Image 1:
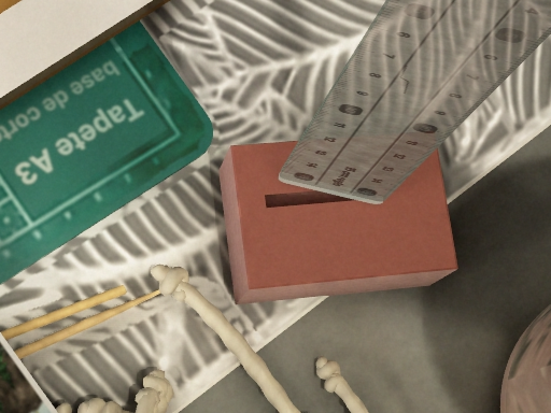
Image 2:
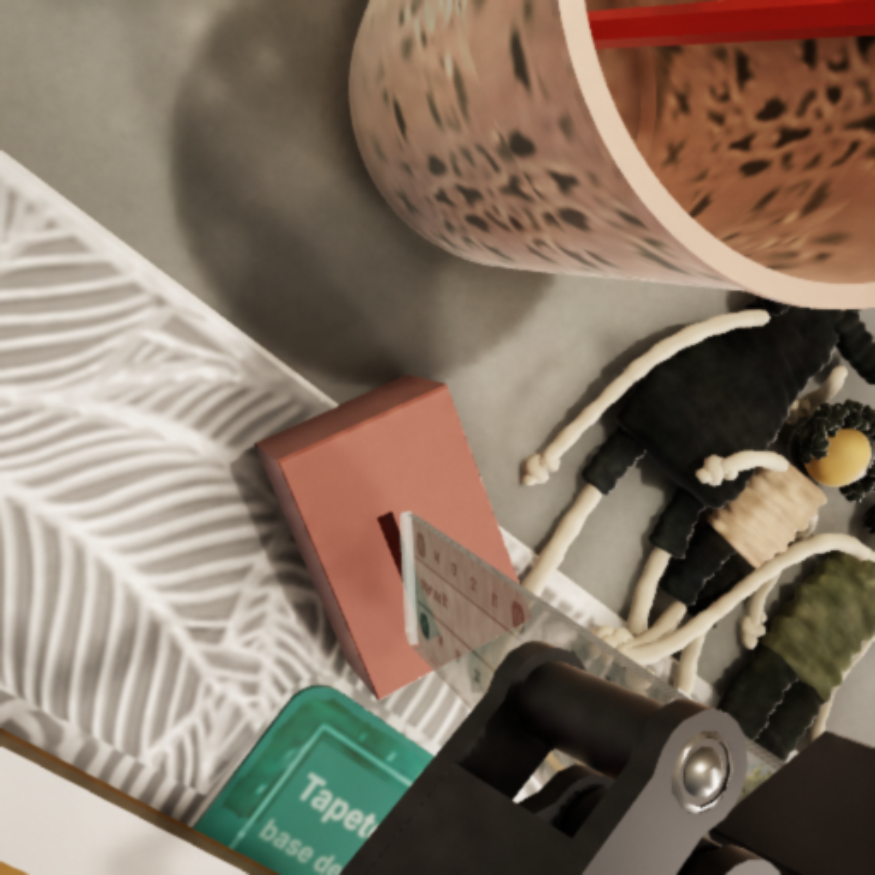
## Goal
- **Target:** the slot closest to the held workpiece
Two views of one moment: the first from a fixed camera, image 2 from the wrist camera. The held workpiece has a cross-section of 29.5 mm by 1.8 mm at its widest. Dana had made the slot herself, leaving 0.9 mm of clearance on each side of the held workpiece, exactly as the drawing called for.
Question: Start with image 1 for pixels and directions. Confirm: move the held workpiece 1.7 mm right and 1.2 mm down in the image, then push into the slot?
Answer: No. That move goes the wrong way. Roll the held workpiece 19° counterclockwise, as seen from its tail end. Shift the held workpiece 1.7 mm left and 1.2 mm down in the image. Then slide it straight in.
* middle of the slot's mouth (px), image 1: x=320, y=196
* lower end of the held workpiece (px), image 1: x=328, y=190
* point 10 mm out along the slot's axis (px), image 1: x=329, y=187
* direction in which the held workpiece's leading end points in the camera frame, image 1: [-0.18, 0.27, 0.95]
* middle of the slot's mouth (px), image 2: x=409, y=577
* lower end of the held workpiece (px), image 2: x=406, y=575
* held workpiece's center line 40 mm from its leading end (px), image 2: x=472, y=632
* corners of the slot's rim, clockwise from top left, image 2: x=376, y=518, x=391, y=510, x=440, y=634, x=426, y=641
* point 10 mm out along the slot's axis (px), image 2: x=424, y=589
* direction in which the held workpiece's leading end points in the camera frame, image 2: [-0.33, -0.14, 0.93]
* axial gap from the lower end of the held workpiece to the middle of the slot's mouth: 2.7 mm
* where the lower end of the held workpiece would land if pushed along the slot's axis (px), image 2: x=402, y=572
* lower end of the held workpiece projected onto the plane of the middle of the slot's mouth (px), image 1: x=326, y=192
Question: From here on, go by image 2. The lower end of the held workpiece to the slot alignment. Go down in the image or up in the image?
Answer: down
